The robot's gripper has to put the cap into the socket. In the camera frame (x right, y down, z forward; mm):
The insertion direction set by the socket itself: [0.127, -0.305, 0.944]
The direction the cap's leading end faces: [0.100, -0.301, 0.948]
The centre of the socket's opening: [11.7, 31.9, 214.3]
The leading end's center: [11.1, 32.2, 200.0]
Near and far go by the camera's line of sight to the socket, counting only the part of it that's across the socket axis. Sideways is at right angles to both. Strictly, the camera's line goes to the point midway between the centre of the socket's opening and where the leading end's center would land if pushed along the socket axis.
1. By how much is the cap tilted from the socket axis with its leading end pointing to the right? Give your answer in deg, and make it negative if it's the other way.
-1

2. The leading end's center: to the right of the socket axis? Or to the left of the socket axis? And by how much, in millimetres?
0.7 mm right

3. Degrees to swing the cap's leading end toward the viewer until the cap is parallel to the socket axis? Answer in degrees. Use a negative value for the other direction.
1

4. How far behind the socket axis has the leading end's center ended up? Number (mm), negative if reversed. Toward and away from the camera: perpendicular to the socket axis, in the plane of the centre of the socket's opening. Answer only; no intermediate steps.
-4.2
